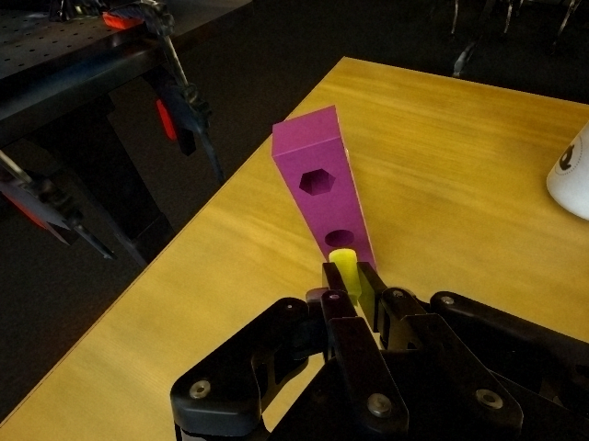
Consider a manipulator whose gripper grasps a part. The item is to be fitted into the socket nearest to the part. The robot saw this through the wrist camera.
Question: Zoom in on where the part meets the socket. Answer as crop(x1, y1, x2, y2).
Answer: crop(300, 200, 400, 300)
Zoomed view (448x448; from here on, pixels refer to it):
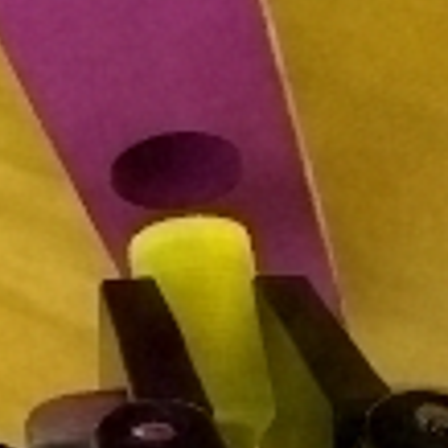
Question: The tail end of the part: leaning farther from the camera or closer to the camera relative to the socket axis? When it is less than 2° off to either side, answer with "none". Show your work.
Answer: If it were straight, the part would be seen about 59° from end-on
It's seen about 65° from end-on
Its tail end leans 65 - 59 = 6° farther from the camera, so its leading end points closer to the camera
Answer: farther
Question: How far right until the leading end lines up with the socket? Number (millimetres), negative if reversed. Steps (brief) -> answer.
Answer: Leading end at x=188, y=242, socket at x=176, y=172
Gap along the axis ≈ 12.6 mm
Pushed straight in, it lands at x=177, y=166
Its miss has a component of 1.5 px right
Scale that way ≈ 7.17 px/mm
Offset = 1.5 / 7.17 = 0.2 mm
Answer: -0.2
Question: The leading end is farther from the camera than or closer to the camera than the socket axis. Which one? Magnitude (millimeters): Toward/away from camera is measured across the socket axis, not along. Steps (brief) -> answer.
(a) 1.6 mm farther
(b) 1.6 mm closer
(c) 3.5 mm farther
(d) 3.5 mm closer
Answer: Leading end at x=188, y=242, socket at x=176, y=172
Gap along the axis ≈ 12.6 mm
Pushed straight in, it lands at x=177, y=166
Its miss has a component of 6.3 px closer to the camera
Scale that way ≈ 4.04 px/mm
Offset = 6.3 / 4.04 = 1.6 mm
Answer: b
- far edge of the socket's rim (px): x=182, y=209
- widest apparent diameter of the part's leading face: 120 px
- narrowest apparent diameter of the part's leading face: 51 px
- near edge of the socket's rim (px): x=171, y=132
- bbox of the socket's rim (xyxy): [108, 131, 245, 210]
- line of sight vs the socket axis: 56°
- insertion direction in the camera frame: [-0.02, -0.78, 0.63]
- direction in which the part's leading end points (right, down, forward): [-0.03, -0.84, 0.54]
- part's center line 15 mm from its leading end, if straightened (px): x=202, y=343
